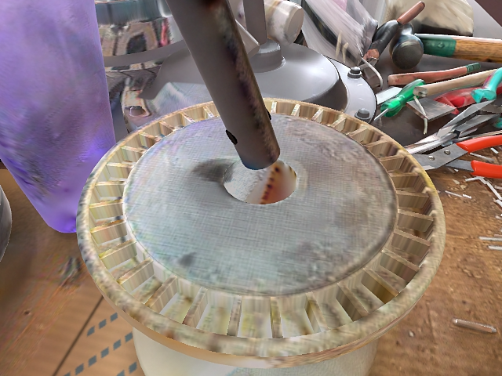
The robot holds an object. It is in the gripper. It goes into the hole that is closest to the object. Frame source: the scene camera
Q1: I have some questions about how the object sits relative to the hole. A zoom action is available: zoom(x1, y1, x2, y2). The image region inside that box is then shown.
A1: zoom(110, 0, 380, 270)
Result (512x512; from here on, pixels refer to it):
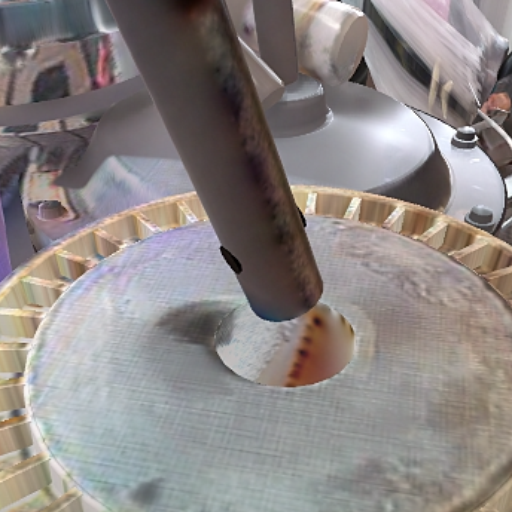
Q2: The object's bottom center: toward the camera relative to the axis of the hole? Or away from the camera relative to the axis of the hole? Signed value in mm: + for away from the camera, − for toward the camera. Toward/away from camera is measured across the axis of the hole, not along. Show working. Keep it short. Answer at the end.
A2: Bottom at (287, 294), hole at (285, 337)
Gap along the axis ≈ 10.4 mm
Pushed straight in, it lands at (285, 338)
Its miss has a component of 0.3 px toward the camera
Scale that way ≈ 3.33 px/mm
Offset = 0.3 / 3.33 = 0.1 mm
=> -0.1
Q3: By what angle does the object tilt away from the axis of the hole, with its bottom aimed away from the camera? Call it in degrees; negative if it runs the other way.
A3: 7
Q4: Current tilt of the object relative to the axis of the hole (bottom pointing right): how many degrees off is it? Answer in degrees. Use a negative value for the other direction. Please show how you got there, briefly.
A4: Bottom at (287, 294)
30 mm back along its center line: (230, 156)
If it were straight, that would be at (292, 137)
The difference has a component of 61.1 px left
At about 6.58 px/mm, that's 61.1 / 6.58 = 9.3 mm
Its back end leans asin(9.3 / 30) = 18° that way, so its bottom points right
=> 18
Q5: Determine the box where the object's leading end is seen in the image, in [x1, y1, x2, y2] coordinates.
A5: [250, 268, 324, 323]
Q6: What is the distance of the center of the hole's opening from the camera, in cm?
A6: 12.9 cm
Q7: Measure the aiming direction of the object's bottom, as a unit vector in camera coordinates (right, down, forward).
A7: [0.31, 0.63, 0.71]
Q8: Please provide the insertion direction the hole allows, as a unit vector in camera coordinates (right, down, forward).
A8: [-0.01, 0.74, 0.67]
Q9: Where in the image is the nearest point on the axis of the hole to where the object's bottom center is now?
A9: (287, 294)
